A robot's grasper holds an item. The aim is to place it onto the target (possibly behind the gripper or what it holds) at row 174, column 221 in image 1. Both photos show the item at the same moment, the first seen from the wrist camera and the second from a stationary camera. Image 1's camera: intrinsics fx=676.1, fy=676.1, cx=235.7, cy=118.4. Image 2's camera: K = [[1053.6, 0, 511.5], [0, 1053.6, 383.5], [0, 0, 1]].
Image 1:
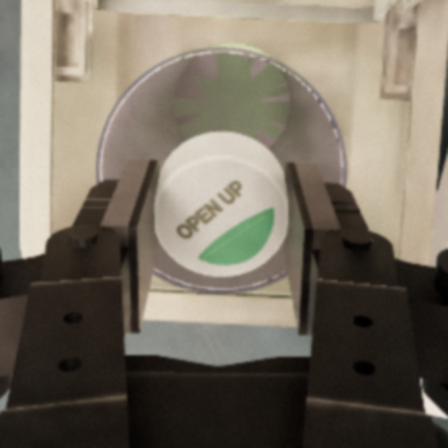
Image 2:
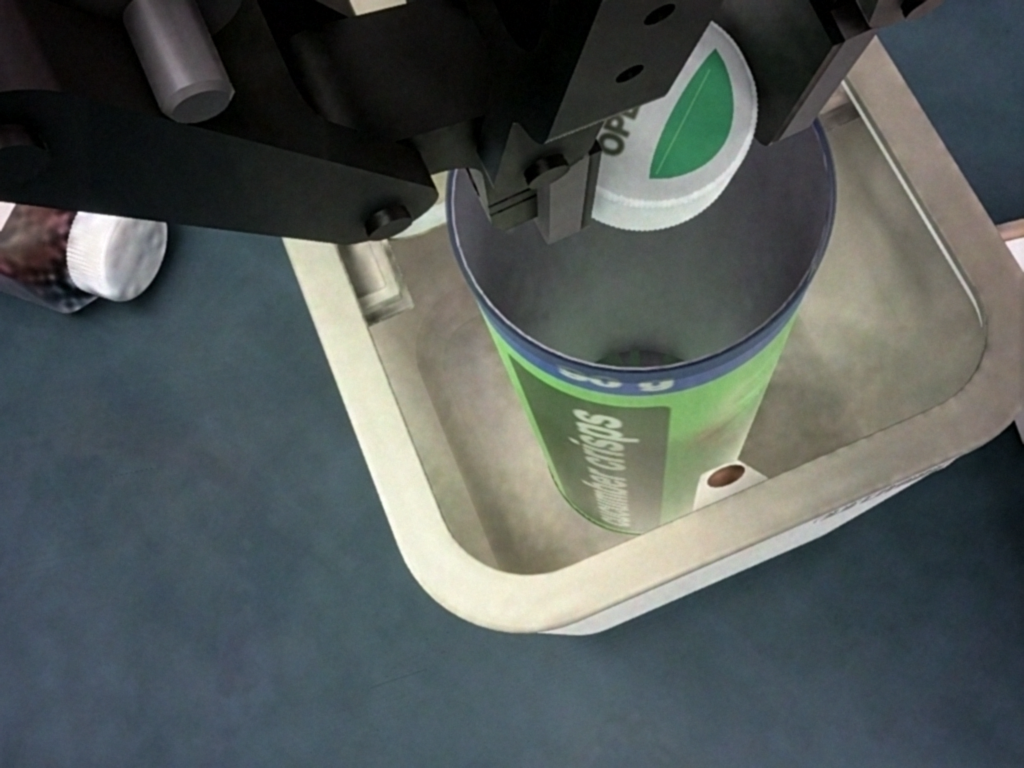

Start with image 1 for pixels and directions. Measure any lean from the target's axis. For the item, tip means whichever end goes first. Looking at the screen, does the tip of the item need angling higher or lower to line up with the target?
Lower
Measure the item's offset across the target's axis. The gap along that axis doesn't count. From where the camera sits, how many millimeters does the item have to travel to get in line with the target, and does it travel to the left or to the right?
0.7 mm, to the left
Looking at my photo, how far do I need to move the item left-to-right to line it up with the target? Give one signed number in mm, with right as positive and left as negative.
-0.7 mm
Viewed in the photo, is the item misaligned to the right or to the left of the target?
Right
